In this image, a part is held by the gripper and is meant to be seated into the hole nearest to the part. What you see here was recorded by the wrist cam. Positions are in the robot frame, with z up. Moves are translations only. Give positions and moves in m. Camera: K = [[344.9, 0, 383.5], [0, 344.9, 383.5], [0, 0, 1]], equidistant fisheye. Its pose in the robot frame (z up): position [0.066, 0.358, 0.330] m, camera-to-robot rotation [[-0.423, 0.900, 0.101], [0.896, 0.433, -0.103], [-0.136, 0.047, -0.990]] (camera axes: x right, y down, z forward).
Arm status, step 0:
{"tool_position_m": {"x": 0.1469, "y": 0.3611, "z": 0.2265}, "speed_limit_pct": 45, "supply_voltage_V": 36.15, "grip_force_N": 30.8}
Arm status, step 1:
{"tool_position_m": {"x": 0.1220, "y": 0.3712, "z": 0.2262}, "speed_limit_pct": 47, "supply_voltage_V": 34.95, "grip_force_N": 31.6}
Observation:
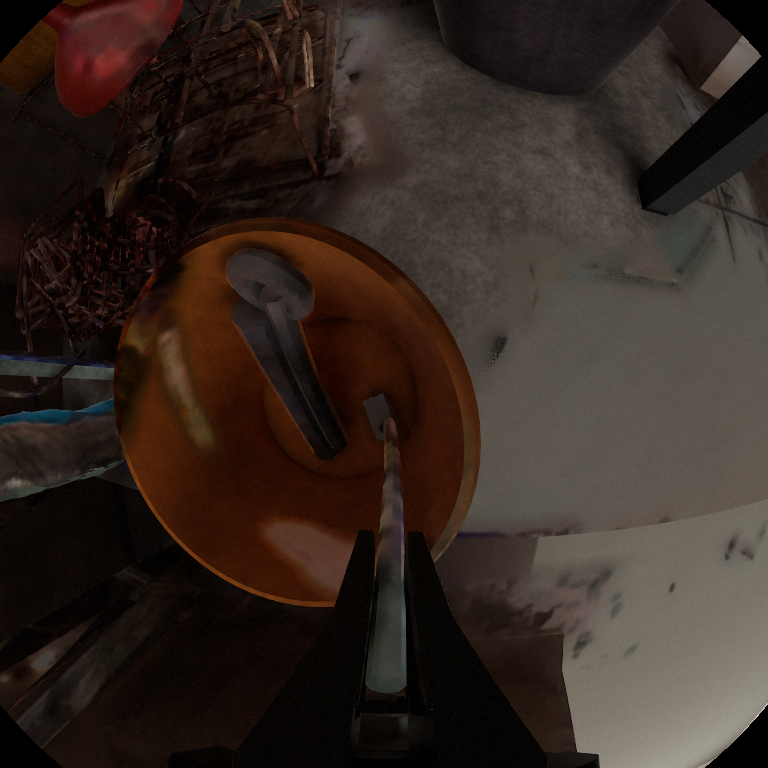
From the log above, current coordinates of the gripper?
{"x": 0.1220, "y": 0.3712, "z": 0.2262}
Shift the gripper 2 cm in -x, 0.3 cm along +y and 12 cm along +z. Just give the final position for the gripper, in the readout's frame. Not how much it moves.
{"x": 0.1020, "y": 0.3742, "z": 0.3462}
